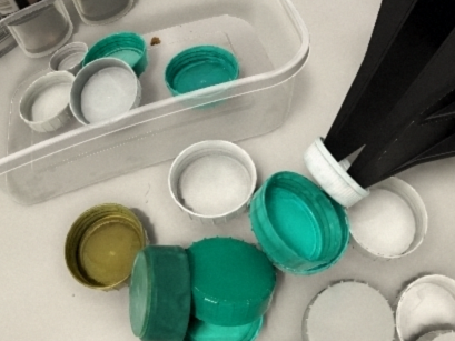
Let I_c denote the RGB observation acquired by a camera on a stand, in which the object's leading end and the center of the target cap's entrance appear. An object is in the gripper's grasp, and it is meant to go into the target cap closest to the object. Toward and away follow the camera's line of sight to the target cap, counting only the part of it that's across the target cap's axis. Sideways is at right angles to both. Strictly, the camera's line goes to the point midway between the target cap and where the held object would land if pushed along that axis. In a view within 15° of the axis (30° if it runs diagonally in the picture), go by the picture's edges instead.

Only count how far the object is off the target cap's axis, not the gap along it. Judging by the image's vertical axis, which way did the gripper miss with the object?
Up
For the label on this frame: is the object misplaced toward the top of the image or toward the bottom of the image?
Top
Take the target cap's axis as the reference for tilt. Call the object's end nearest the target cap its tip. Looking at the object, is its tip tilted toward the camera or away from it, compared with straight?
toward
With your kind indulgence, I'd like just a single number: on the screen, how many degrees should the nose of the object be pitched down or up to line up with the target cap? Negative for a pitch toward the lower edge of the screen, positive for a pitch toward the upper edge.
+6°
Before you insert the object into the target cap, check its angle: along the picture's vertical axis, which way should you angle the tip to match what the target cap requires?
Up
